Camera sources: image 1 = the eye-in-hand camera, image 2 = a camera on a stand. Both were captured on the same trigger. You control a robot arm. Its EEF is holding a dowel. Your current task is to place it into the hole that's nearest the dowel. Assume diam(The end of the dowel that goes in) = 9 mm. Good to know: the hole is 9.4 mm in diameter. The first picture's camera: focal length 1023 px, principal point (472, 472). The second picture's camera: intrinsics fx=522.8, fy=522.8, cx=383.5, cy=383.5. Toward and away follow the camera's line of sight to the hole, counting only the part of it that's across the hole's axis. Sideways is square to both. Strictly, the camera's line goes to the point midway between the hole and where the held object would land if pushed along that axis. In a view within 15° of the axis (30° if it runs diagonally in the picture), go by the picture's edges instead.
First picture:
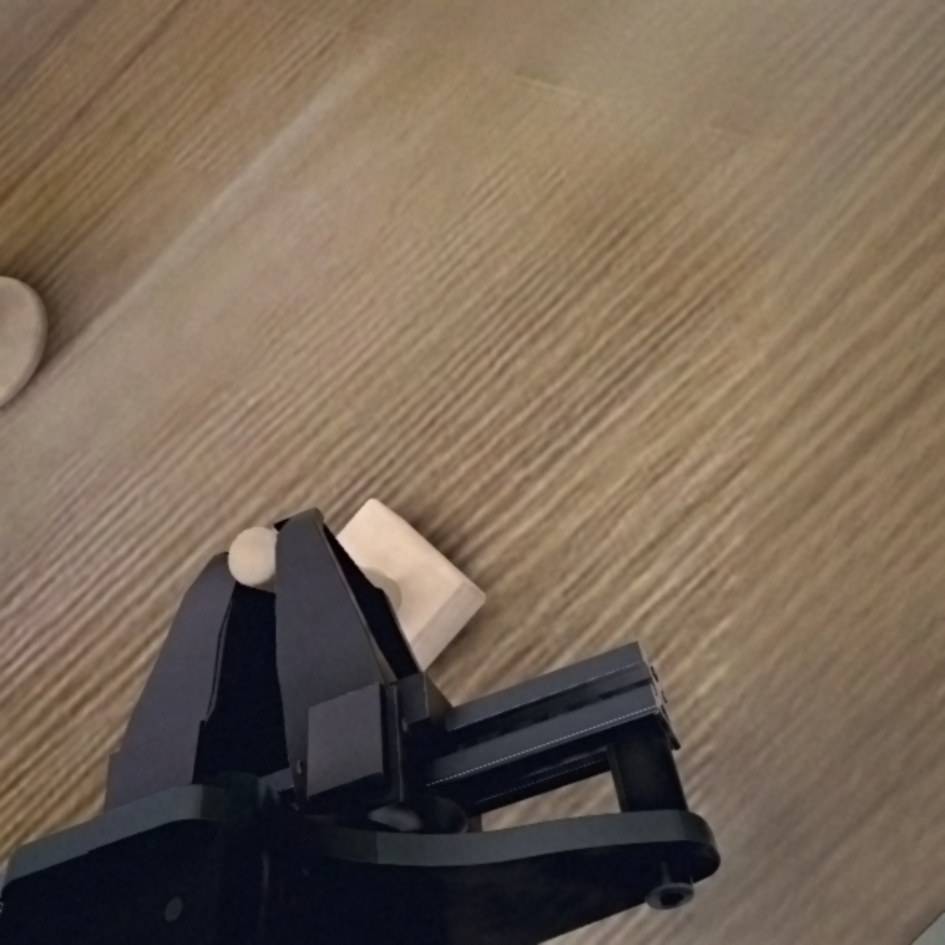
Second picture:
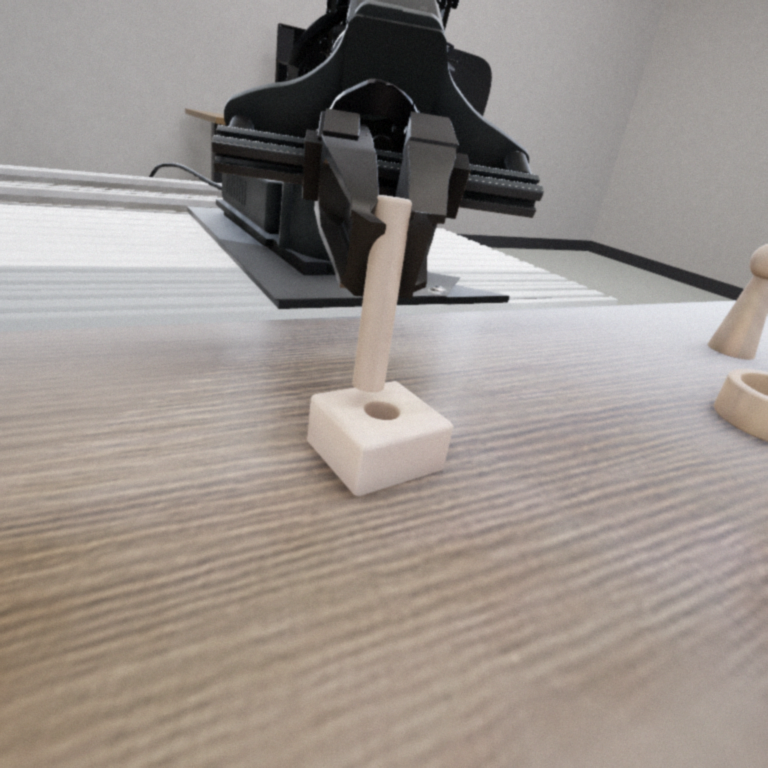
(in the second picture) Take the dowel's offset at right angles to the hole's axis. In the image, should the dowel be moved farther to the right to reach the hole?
Yes
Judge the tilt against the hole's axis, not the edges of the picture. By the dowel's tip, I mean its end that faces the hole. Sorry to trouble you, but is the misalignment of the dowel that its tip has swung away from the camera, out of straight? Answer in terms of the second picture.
No
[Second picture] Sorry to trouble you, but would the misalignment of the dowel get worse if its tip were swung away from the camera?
No
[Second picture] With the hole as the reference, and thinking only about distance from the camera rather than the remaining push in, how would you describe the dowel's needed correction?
Closer to the camera
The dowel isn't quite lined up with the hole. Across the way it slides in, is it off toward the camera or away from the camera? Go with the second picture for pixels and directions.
away
